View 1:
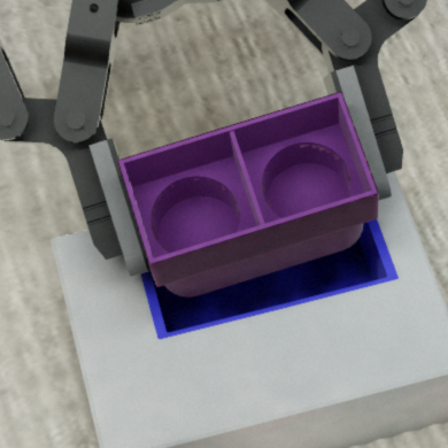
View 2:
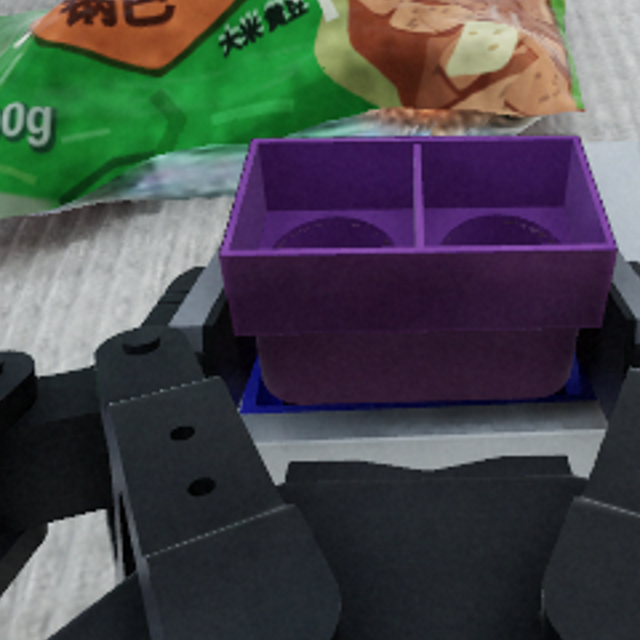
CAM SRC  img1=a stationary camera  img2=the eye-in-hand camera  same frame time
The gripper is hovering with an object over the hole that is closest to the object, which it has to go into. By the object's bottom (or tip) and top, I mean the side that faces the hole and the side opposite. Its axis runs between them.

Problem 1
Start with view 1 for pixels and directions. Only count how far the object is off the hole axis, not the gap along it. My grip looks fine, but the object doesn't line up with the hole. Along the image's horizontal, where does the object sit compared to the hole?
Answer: To the left of it.
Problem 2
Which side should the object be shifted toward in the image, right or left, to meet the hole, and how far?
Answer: Right, 1.5 mm
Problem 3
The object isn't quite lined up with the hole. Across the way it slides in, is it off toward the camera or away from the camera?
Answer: away
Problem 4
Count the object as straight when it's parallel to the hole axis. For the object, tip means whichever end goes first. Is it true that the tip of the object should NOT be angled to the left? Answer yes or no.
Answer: no
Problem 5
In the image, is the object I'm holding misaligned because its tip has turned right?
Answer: Yes
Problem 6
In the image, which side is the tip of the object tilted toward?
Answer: Right
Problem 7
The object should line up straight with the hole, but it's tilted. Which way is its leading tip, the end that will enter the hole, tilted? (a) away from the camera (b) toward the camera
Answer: a
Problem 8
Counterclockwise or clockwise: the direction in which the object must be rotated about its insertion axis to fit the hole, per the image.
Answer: clockwise
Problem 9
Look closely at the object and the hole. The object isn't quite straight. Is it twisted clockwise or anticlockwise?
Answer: anticlockwise
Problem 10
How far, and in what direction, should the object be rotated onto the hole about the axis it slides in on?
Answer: 2 degrees clockwise
